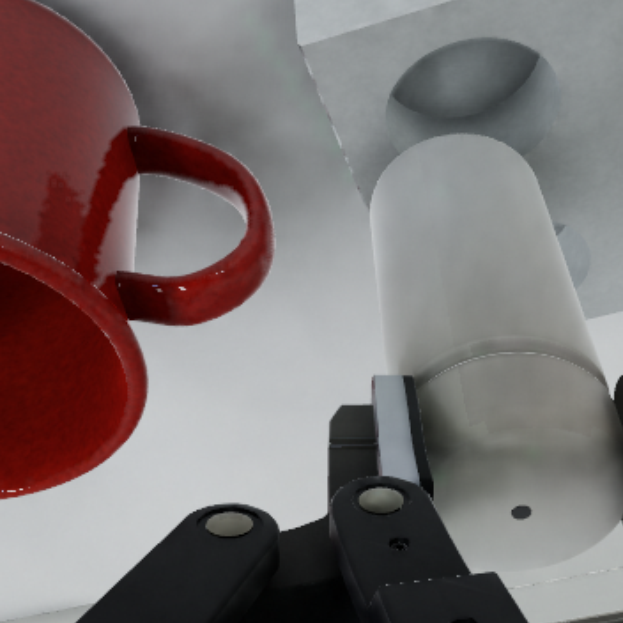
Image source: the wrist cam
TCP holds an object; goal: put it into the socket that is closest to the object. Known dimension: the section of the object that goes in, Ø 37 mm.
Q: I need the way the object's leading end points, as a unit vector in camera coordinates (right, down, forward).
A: [-0.02, -0.62, 0.78]
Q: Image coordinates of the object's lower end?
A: [453, 202]
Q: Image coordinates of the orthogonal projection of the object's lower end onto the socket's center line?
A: [481, 146]
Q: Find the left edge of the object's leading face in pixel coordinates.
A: [373, 221]
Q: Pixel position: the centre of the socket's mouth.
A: [472, 111]
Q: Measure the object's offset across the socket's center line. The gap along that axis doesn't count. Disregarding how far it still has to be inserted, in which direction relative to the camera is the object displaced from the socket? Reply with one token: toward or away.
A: away
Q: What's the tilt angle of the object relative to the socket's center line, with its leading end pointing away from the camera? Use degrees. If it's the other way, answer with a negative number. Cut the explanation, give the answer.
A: 11
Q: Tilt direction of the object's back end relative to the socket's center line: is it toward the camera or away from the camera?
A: toward
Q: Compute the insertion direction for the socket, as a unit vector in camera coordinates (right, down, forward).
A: [-0.06, -0.76, 0.65]
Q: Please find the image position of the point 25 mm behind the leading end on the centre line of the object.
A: [468, 271]
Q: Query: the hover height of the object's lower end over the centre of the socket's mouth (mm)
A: 12 mm
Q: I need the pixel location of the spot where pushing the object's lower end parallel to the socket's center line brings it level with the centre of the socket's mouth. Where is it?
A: [446, 166]
